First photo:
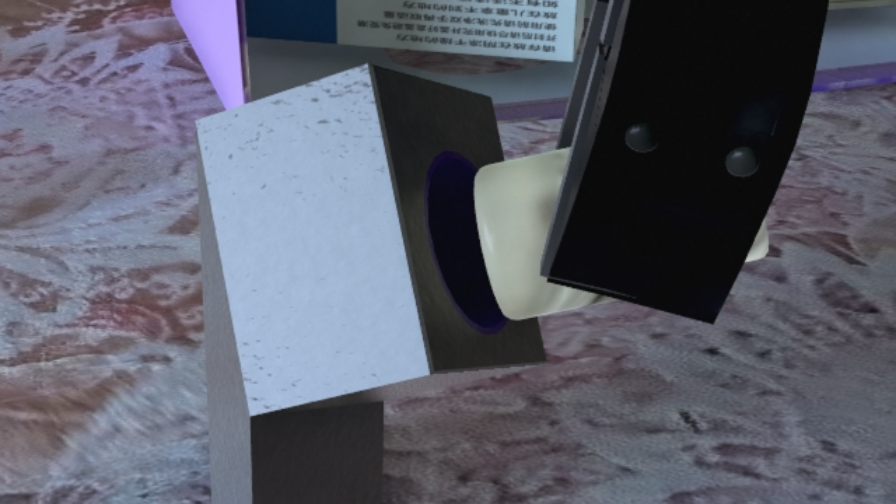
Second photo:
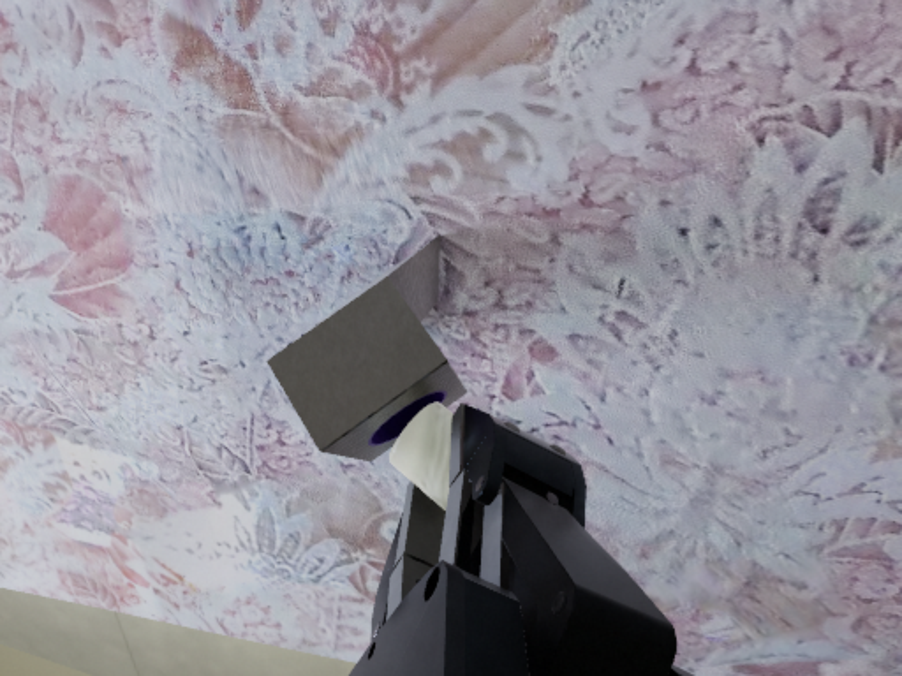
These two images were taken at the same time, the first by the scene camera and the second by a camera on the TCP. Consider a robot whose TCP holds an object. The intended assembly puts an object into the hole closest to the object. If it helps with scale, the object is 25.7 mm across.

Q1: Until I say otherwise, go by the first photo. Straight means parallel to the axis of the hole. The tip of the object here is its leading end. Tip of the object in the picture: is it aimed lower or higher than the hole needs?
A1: higher
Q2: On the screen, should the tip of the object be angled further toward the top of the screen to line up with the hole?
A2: No
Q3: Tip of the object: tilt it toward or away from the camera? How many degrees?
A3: Away, 16°
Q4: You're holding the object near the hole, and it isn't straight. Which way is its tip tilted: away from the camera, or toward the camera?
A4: toward
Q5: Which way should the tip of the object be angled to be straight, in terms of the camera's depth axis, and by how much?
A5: Away from the camera, 16°
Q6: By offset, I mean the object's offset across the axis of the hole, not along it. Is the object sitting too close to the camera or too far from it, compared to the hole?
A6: Too close
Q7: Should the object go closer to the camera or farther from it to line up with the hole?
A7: Farther
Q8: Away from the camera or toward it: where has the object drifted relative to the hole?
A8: Toward it
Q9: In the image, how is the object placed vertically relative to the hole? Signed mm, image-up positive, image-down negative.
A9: -1 mm
